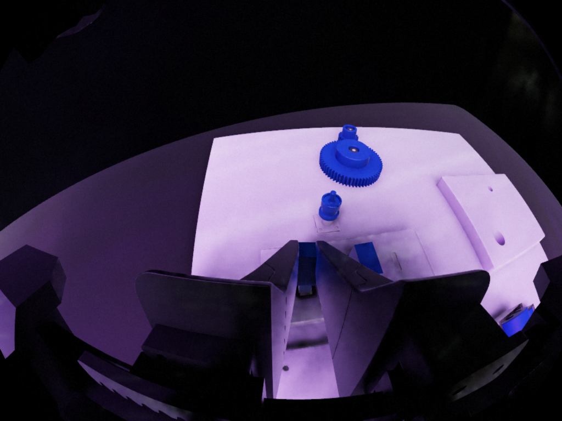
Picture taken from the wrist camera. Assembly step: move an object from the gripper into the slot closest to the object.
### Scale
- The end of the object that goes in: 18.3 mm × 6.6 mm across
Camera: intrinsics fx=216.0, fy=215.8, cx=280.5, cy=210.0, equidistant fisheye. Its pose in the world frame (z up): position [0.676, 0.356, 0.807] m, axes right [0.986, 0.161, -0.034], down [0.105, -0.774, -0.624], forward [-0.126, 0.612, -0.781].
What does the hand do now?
Tilt the object's rear end 14 deg toward the viewer, pivoting on its leading end. Roll it 8 deg anticlockwise, as seen from its rear end. Move the object 2.0 mm away from the viewer. Then slide it straight in.

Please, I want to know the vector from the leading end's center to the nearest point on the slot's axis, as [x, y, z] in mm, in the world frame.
[0.1, 2.0, 0.0]

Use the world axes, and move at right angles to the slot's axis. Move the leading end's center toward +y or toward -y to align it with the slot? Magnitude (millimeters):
+y, 2.0 mm

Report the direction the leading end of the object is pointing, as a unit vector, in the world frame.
[0.01, -0.23, -0.97]

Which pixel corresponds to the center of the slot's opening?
[303, 279]

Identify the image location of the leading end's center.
[303, 279]

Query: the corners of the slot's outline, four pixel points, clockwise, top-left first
[295, 266], [307, 264], [312, 294], [300, 296]

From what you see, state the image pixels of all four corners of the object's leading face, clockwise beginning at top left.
[298, 266], [308, 266], [310, 292], [298, 292]

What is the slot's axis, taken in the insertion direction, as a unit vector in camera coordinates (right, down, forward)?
[0.03, 0.62, 0.78]

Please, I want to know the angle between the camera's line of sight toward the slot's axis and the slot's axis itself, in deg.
20 deg

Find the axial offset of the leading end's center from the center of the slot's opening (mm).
6.3 mm
